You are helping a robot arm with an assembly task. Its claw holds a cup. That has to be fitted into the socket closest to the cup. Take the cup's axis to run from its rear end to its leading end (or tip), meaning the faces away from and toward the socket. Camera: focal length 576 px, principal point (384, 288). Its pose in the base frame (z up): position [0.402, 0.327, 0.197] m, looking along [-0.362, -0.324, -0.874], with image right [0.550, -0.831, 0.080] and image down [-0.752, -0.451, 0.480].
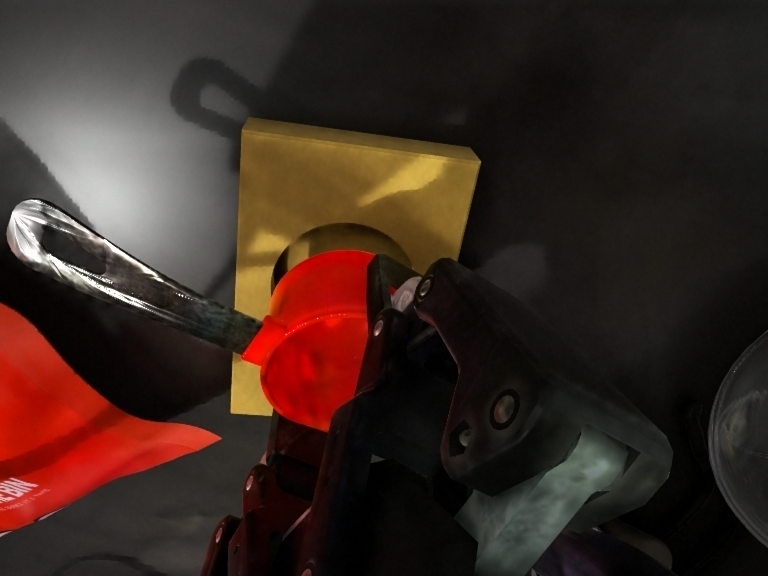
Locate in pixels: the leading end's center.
(345, 306)
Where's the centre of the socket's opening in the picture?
(344, 290)
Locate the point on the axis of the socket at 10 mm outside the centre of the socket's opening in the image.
(344, 304)
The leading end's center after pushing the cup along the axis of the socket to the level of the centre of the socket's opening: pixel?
(344, 290)
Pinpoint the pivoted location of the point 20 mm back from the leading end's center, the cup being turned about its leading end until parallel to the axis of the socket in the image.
(346, 338)
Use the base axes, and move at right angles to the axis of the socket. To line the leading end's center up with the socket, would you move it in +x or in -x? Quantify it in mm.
0 mm
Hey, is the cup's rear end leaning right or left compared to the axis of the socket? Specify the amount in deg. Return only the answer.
0 degrees
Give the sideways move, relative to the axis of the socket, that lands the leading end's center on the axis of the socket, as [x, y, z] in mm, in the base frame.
[0.1, 0.2, 0.0]
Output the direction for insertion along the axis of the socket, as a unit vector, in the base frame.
[0.00, 0.00, -1.00]
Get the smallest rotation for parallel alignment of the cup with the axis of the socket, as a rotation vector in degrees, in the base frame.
[-6, 8, 0]
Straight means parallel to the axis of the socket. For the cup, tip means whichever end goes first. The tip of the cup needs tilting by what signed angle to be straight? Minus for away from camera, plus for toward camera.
-10°
